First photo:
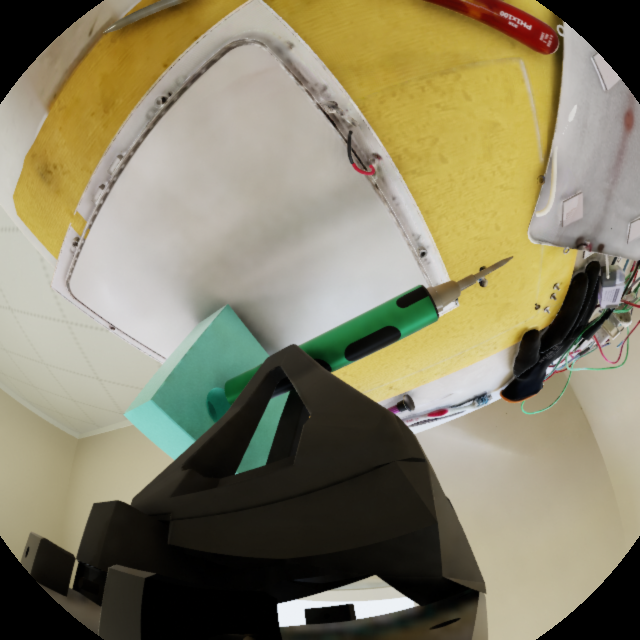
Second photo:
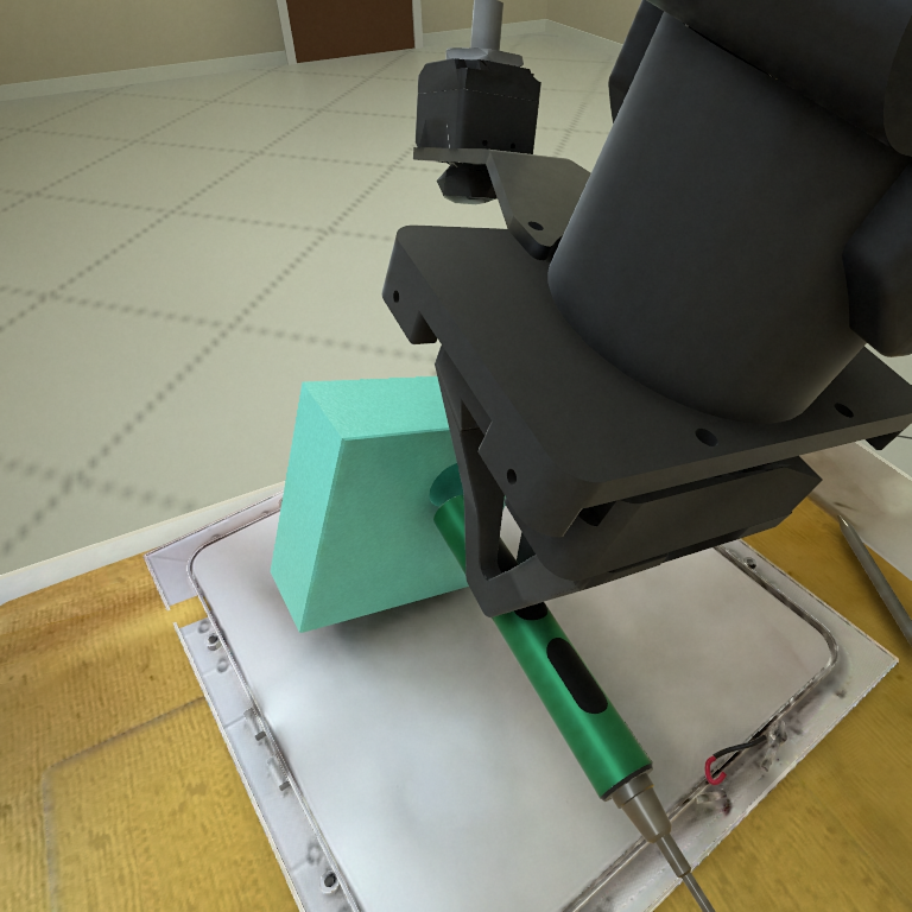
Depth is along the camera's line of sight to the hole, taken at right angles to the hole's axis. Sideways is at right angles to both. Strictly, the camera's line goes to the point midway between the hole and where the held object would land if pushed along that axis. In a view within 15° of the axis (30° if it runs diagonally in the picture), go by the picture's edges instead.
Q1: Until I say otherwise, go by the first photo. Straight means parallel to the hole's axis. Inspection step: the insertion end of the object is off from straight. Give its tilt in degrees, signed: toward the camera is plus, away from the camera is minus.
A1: 6°
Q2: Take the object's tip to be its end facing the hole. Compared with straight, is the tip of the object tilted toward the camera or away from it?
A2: The tip is tilted 6° toward the camera.
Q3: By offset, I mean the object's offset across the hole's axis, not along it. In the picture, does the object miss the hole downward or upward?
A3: It misses upward in the picture.
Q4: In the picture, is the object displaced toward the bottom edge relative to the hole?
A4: No
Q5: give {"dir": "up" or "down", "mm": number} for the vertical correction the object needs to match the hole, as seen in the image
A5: {"dir": "down", "mm": 3.1}
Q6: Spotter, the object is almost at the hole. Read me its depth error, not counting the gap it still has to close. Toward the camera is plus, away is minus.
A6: -6.4 mm
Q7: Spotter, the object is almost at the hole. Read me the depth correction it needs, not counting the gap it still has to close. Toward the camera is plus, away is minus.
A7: +6.4 mm
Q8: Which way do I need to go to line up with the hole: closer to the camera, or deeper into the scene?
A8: Closer to the camera.
